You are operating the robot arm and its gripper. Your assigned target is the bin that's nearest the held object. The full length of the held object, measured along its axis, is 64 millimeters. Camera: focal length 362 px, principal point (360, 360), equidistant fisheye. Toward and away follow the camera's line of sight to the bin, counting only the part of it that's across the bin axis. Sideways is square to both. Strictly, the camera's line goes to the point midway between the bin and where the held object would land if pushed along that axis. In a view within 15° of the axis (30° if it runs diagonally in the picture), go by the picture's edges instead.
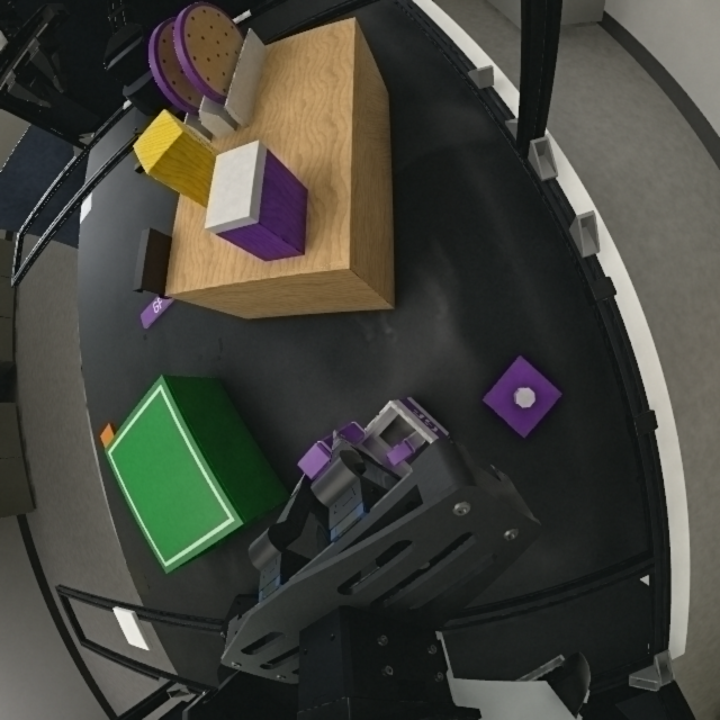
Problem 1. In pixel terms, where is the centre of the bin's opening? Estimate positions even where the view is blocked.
(392, 448)

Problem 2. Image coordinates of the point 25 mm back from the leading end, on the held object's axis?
(340, 444)

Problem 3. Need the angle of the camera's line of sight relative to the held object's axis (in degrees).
23.7

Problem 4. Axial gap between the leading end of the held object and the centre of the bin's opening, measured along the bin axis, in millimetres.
Hard to tell from this far: about 0 to 27 mm. A closer look would help.

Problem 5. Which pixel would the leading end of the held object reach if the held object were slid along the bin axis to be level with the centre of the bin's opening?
(359, 433)

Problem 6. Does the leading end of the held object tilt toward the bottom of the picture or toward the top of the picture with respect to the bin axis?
up

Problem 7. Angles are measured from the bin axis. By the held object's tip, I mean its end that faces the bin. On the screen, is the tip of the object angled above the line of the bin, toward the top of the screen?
Yes

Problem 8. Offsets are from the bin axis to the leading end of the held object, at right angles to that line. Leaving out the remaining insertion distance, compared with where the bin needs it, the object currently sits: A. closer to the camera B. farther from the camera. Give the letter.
B

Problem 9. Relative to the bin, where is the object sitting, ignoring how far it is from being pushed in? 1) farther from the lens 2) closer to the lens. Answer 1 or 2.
1

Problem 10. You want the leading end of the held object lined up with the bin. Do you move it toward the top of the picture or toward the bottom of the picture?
down

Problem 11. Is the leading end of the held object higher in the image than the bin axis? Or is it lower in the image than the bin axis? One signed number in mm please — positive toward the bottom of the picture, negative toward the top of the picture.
-21
